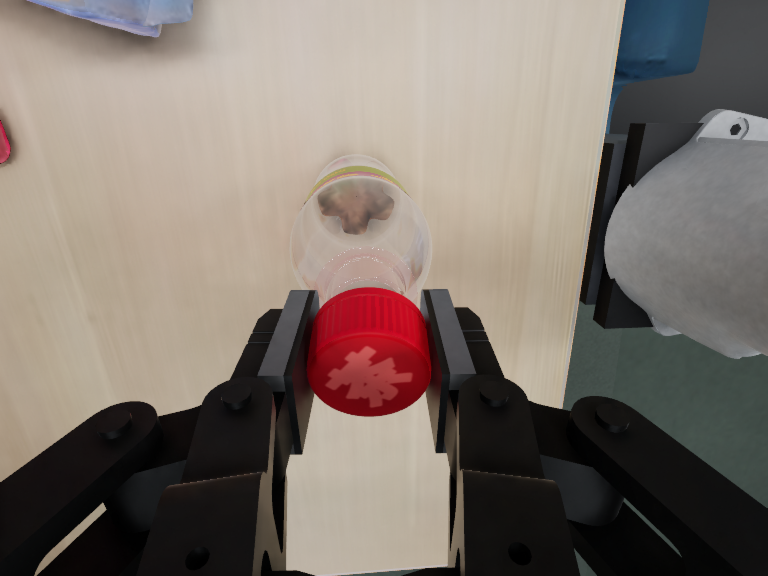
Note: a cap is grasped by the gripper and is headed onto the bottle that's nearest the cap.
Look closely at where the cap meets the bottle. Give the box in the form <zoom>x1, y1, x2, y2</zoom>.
<zoom>280, 230, 480, 430</zoom>
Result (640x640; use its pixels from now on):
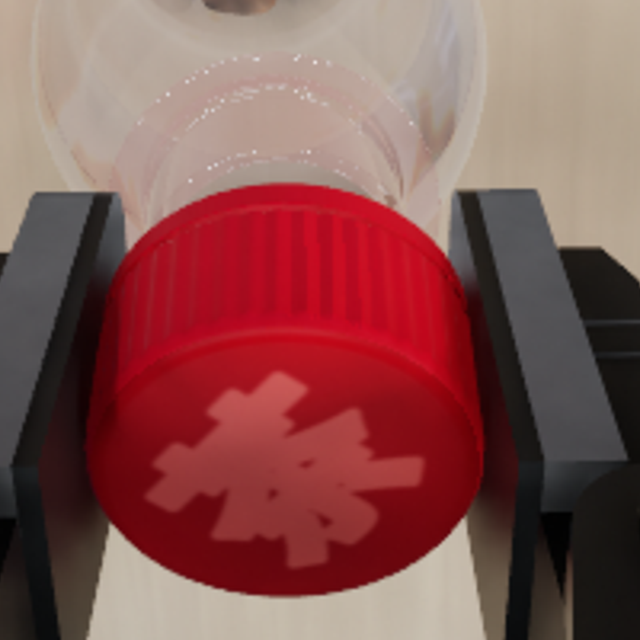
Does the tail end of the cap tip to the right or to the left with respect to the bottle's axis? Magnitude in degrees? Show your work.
Leading end at (287, 329)
10 mm back along its center line: (285, 417)
If it were straight, that would be at (292, 391)
The difference has a component of 8.7 px to the left
At about 13.44 px/mm, that's 8.7 / 13.44 = 0.6 mm
Its tail end leans asin(0.6 / 10) = 3° that way, so its leading end points to the right
Final answer: 3° left
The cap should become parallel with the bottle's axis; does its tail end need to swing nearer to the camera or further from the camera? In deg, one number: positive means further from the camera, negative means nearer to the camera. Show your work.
Leading end at (287, 329)
10 mm back along its center line: (285, 417)
If it were straight, that would be at (292, 391)
The difference has a component of 28.0 px further from the camera
At about 11.71 px/mm, that's 28.0 / 11.71 = 2.4 mm
Its tail end leans asin(2.4 / 10) = 14° that way, so its leading end points nearer to the camera
Final answer: -14
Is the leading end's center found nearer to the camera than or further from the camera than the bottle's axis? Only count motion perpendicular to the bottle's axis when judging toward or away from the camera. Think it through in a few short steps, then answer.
Leading end at (287, 329), bottle at (280, 278)
Gap along the axis ≈ 11.2 mm
Pushed straight on, it lands at (282, 270)
Its miss has a component of 7.5 px nearer to the camera
Scale that way ≈ 10.24 px/mm
Offset = 7.5 / 10.24 = 0.7 mm
Final answer: Nearer
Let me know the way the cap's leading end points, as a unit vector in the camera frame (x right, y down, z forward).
[-0.02, -0.58, 0.82]
